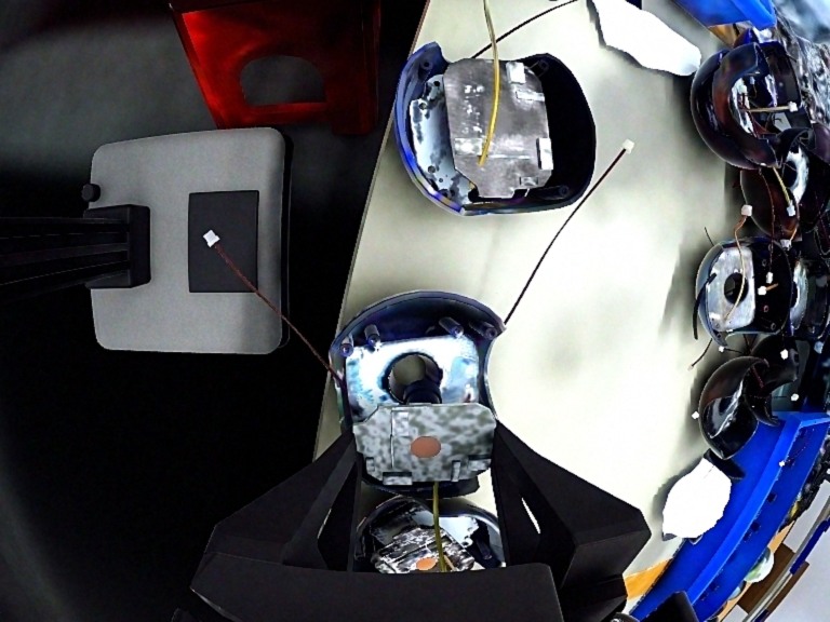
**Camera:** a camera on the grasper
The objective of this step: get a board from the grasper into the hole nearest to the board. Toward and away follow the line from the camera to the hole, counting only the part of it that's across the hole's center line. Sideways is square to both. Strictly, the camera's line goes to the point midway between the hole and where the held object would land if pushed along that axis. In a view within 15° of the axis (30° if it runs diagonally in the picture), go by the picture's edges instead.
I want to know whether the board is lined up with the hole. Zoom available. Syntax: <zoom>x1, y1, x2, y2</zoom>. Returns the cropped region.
<zoom>320, 340, 490, 510</zoom>
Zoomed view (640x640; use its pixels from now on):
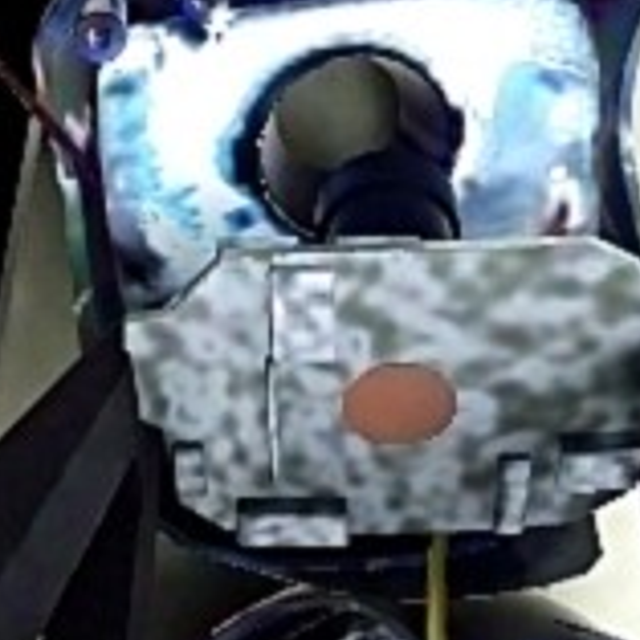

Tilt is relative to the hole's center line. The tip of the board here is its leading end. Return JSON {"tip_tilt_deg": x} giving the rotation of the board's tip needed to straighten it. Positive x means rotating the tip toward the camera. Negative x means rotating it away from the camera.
{"tip_tilt_deg": -5.7}

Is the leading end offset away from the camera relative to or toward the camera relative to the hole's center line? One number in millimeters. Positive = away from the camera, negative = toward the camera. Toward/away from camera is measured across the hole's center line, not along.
5.5

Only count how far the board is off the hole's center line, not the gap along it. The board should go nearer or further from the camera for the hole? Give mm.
Nearer, 5.5 mm.

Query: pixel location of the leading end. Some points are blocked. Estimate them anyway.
(386, 205)

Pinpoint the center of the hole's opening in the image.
(359, 152)

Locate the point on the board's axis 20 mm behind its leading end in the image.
(394, 316)

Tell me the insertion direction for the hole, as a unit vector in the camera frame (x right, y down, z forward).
[-0.20, -0.20, 0.96]

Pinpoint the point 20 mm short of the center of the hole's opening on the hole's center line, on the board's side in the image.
(398, 224)

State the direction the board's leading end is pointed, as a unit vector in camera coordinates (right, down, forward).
[-0.02, -0.39, 0.92]

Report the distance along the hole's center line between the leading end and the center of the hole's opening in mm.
4.4 mm

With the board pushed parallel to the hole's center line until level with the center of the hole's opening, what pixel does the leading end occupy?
(378, 190)
